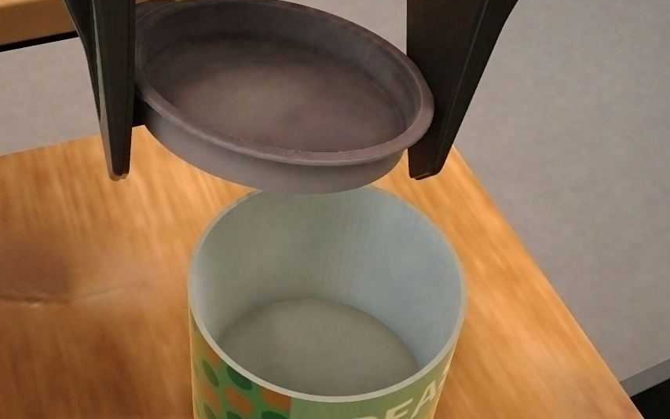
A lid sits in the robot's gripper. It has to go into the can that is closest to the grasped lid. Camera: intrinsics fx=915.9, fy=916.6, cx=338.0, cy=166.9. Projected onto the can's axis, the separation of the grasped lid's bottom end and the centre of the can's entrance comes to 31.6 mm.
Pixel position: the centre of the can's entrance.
[328, 278]
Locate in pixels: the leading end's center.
[273, 109]
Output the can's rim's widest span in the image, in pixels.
268 px
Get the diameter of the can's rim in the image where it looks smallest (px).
214 px
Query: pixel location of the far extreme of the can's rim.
[331, 181]
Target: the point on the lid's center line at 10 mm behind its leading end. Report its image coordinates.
[282, 70]
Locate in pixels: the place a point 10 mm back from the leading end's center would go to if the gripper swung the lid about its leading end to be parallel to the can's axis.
[275, 74]
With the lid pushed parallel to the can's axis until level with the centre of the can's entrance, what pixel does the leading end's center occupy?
[270, 207]
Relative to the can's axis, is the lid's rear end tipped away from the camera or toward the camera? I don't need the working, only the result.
Away
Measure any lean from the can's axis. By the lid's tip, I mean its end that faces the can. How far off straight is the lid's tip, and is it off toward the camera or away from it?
11°, toward the camera
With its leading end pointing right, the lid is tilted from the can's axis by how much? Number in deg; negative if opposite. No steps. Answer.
-8
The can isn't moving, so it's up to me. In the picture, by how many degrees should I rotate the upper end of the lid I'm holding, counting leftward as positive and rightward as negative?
8°
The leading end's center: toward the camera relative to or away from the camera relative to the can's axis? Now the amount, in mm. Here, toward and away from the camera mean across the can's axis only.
Away, 20.4 mm
